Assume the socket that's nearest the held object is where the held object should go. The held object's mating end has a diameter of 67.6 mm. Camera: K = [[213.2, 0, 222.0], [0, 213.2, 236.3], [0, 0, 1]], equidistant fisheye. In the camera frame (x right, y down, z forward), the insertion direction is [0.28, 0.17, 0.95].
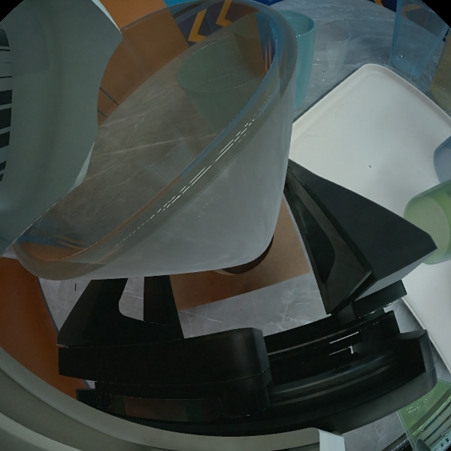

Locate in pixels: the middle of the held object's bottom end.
(235, 226)
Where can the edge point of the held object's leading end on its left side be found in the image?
(199, 228)
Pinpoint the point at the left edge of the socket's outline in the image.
(191, 233)
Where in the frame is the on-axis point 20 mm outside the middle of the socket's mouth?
(224, 226)
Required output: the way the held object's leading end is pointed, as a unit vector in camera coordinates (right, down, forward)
[0.27, 0.19, 0.94]
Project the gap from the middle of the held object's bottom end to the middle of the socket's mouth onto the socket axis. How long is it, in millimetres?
Hard to tell from this far: roughly 0 to 17 mm. A closer look would help.
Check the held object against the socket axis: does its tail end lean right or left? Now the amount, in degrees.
right, 0.4°
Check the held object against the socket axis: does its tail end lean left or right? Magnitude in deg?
right, 0.4°
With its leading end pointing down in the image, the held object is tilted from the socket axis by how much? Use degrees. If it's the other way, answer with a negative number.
1.4
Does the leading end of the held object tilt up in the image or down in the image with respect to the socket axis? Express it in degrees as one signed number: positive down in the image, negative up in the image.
1.4
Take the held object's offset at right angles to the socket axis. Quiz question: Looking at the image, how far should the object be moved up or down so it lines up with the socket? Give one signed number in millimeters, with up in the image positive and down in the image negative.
-2.5 mm
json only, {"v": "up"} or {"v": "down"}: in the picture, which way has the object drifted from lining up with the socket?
{"v": "up"}
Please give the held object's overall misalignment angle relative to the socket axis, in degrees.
1.4°
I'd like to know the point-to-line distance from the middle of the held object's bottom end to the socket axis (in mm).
5.8 mm
